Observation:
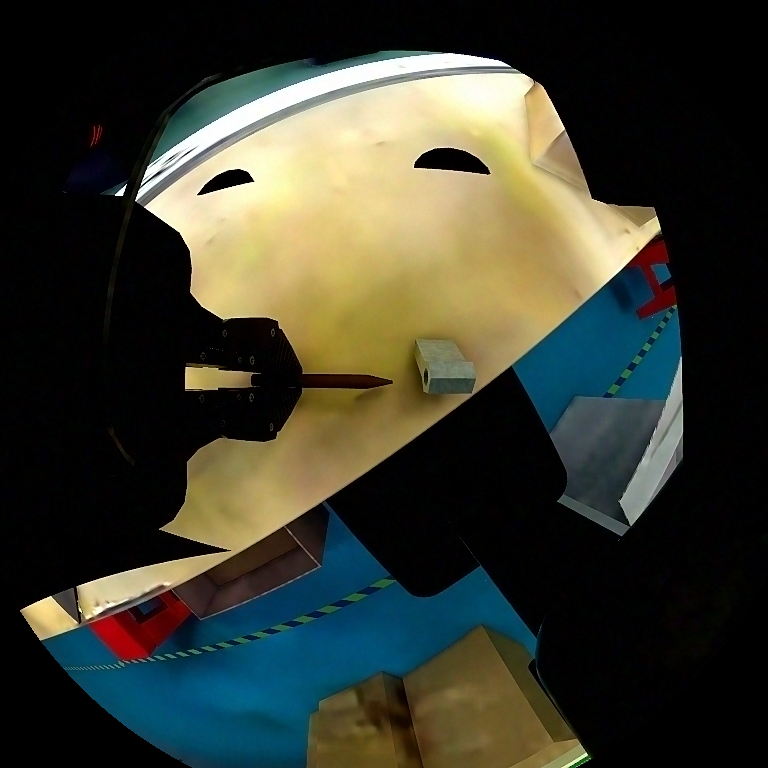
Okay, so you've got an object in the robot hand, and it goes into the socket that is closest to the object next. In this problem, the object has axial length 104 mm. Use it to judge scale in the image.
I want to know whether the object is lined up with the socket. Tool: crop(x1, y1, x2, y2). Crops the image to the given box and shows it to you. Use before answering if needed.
crop(340, 320, 450, 430)
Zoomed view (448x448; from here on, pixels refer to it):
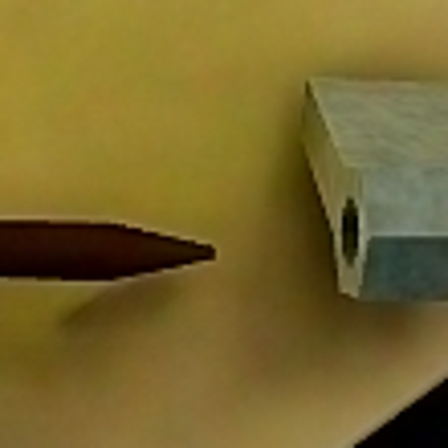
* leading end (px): (214, 253)
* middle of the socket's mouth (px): (349, 231)
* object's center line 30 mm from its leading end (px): (34, 250)
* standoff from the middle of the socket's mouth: 23.2 mm
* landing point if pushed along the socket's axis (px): (352, 253)
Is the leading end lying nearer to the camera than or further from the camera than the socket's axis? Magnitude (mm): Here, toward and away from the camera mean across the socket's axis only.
Hard to tell from this view: somewhere between 3.0 mm nearer and 9.0 mm further. A closer look or another angle would help.
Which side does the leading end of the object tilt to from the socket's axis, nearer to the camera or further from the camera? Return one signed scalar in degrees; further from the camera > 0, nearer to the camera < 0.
-10
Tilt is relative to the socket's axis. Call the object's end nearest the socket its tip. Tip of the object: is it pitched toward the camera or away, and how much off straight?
Toward, 10°
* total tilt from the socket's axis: 10°
